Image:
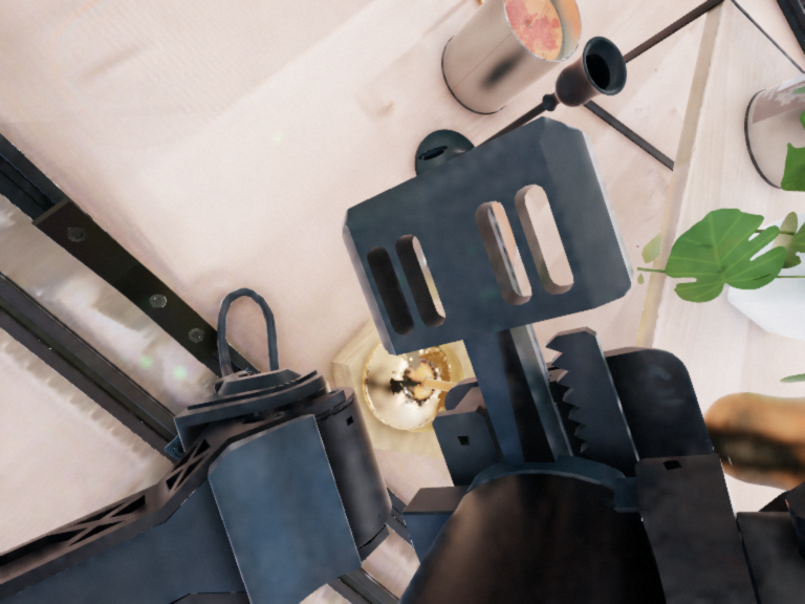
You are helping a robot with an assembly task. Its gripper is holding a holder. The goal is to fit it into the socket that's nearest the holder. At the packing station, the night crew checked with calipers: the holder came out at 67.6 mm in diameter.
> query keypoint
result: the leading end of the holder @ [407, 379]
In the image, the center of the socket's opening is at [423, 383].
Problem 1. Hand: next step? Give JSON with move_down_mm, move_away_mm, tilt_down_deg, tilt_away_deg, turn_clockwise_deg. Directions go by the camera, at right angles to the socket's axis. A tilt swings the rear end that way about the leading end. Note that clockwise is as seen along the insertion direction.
{"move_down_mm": 0.2, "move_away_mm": 13.1, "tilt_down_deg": 1, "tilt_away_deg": 0, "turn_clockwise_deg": 0}
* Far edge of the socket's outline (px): [463, 391]
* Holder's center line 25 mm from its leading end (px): [423, 382]
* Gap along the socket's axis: 0.0008 m
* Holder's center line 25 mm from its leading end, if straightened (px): [423, 383]
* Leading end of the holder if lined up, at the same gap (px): [423, 383]
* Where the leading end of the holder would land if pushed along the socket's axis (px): [407, 379]
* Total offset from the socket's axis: 0.0131 m
